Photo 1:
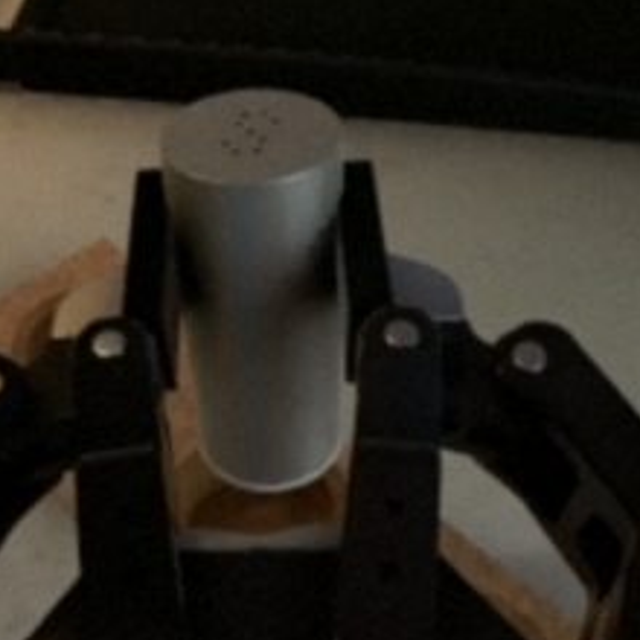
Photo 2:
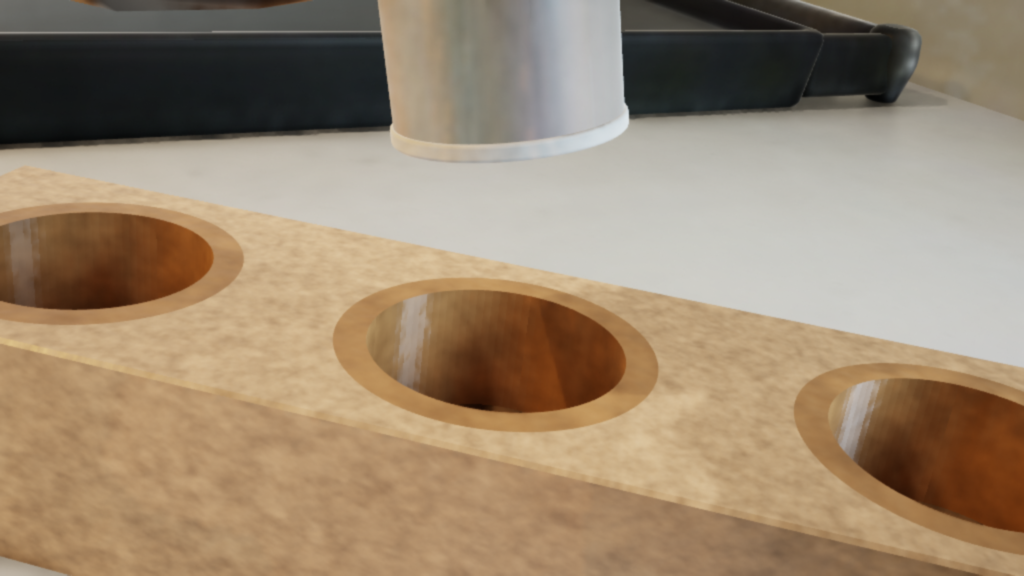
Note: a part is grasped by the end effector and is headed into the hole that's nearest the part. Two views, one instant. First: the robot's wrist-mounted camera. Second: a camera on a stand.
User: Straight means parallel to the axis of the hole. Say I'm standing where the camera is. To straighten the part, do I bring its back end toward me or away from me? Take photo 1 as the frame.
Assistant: Toward
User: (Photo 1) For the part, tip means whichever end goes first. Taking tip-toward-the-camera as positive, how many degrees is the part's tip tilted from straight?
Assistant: 7 degrees
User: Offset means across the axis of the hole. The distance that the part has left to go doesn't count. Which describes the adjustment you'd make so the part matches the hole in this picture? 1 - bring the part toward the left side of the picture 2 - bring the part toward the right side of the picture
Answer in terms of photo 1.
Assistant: 2
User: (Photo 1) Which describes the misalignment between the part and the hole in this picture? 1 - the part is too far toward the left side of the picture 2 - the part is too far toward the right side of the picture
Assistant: 1
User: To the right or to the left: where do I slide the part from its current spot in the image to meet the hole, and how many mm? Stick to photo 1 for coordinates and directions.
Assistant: To the right, 0.9 mm
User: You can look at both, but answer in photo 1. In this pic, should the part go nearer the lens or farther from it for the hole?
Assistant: Nearer
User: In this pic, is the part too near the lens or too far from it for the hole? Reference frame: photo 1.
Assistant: Too far
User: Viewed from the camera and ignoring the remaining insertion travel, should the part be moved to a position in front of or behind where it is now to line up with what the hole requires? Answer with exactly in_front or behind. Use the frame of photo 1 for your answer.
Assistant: in_front
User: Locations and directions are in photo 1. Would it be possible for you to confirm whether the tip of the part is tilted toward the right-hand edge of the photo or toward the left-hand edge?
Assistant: It is tilted toward the right-hand edge.
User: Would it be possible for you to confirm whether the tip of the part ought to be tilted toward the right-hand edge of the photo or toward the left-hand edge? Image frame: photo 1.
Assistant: It ought to be tilted toward the left-hand edge.
